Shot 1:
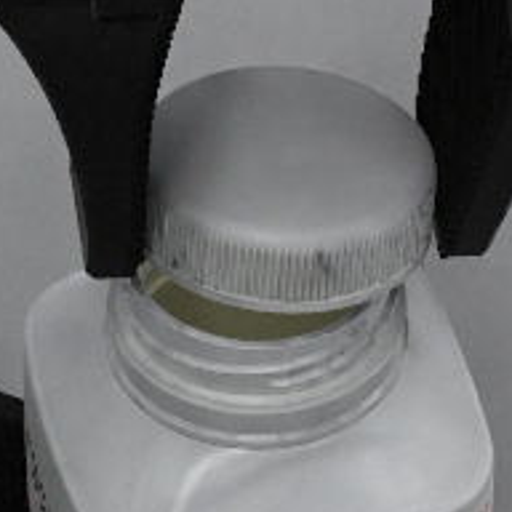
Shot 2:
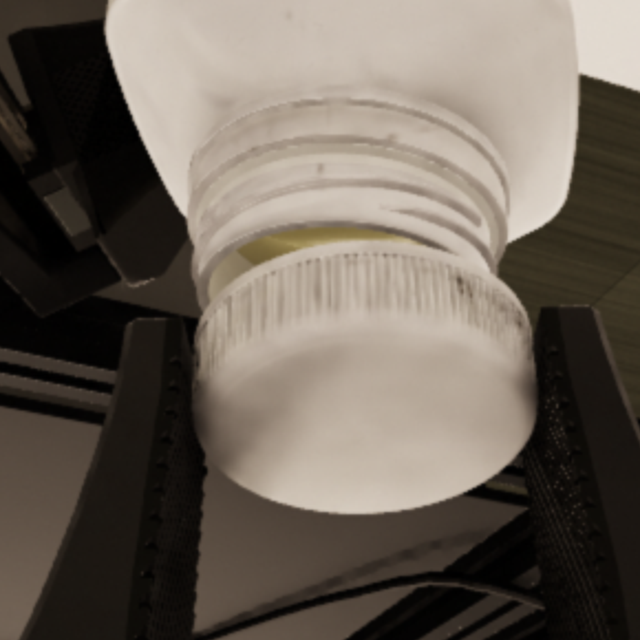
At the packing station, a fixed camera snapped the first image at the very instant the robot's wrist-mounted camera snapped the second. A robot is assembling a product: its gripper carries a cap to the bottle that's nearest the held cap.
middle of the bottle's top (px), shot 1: x=257, y=248
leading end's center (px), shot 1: x=279, y=219
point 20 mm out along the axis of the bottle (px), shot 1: x=259, y=139
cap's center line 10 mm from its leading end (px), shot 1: x=284, y=157
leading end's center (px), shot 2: x=363, y=352
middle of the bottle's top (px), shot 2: x=343, y=305
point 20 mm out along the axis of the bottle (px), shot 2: x=334, y=458
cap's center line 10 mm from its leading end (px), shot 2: x=366, y=422
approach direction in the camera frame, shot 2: [0.03, -0.87, 0.49]
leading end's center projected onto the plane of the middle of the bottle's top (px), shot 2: x=365, y=309
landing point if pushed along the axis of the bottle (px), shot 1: x=279, y=250
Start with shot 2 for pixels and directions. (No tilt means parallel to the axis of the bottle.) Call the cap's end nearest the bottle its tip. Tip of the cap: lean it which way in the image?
Right
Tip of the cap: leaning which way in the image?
Left
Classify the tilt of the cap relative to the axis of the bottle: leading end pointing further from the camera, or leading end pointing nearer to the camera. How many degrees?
further, 8°
